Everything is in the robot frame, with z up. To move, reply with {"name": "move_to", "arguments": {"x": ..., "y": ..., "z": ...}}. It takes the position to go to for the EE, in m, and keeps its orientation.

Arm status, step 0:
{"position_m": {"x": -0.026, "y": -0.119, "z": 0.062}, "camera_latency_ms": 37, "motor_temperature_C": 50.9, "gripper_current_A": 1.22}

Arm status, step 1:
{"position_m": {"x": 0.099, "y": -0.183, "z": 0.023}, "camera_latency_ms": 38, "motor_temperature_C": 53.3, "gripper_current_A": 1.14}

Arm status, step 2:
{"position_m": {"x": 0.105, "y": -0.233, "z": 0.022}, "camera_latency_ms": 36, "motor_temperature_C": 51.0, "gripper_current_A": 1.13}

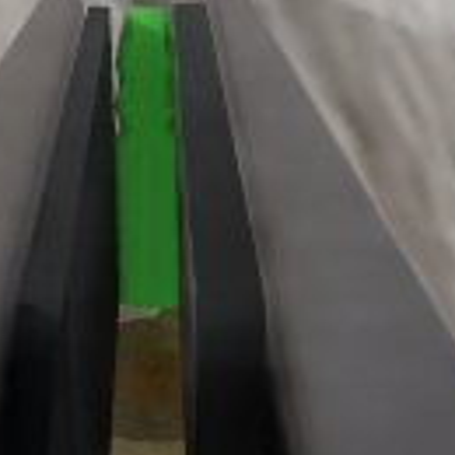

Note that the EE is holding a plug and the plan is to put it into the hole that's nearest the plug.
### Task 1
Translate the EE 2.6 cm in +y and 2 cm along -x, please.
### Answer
{"name": "move_to", "arguments": {"x": 0.085, "y": -0.207, "z": 0.022}}
